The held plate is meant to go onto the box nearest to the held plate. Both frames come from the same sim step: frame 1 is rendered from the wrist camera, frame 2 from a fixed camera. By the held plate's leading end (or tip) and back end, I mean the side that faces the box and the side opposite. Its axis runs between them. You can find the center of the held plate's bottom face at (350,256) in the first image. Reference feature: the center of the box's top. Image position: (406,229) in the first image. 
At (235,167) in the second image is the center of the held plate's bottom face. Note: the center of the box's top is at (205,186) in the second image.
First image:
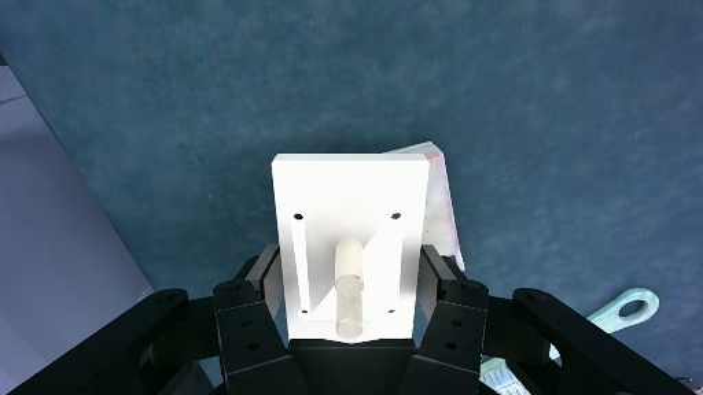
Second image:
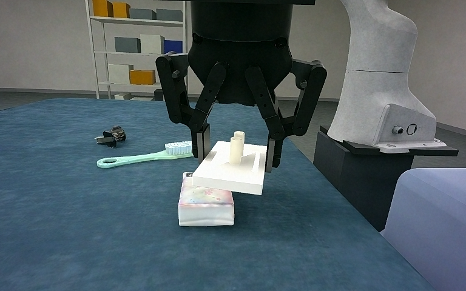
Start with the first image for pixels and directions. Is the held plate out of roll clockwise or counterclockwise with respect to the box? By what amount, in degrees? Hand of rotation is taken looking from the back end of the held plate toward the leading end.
clockwise, 15.6°

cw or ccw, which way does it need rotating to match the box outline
ccw

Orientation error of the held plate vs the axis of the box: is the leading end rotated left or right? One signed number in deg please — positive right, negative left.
0.8

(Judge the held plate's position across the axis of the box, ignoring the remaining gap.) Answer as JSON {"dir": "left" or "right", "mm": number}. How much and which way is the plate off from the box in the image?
{"dir": "left", "mm": 30}

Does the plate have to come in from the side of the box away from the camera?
No

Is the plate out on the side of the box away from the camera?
No
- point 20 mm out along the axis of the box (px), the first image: (414,250)
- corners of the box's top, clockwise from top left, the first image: (339,179), (445,151), (465,272), (375,293)
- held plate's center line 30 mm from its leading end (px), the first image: (350,301)
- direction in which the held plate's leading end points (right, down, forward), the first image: [-0.01, -0.41, 0.91]
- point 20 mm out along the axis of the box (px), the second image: (206,168)
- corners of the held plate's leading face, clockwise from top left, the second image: (217,148), (266,154), (261,195), (191,185)
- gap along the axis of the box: 25 mm
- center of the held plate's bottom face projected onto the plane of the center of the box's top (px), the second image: (234,189)
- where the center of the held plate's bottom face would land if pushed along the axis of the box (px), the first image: (349,229)

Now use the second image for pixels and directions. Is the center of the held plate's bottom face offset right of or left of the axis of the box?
right

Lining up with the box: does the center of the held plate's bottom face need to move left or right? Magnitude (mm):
left, 30 mm
